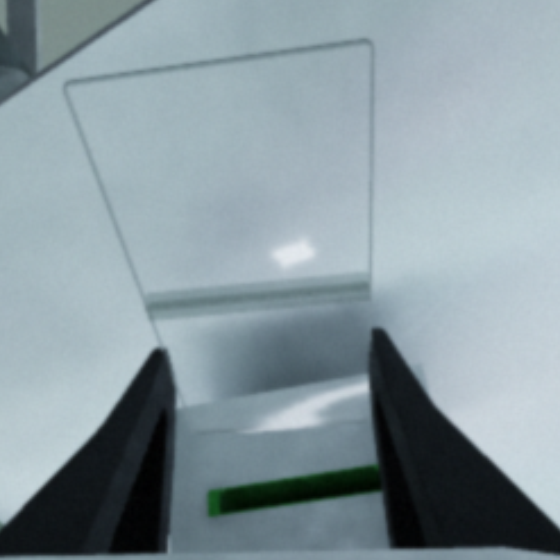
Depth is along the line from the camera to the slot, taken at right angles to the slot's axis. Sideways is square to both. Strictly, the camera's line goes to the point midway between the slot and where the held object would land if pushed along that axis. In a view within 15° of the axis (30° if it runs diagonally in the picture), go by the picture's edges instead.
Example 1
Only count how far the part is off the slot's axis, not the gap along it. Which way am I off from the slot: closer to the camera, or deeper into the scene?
Deeper into the scene.
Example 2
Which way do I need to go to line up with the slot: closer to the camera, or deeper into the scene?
Closer to the camera.
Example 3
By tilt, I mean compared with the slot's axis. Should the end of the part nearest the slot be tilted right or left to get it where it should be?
right
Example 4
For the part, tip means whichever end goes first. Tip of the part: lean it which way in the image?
Right
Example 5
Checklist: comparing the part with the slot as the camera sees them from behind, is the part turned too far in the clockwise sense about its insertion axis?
Yes
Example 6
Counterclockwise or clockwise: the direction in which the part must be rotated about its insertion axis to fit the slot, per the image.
counterclockwise
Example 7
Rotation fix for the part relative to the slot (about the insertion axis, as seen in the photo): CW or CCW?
CCW
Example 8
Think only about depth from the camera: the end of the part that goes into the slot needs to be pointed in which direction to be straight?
Away from the camera
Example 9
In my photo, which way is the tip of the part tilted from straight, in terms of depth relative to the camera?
Toward the camera
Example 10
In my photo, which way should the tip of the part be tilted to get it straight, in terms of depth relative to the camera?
Away from the camera
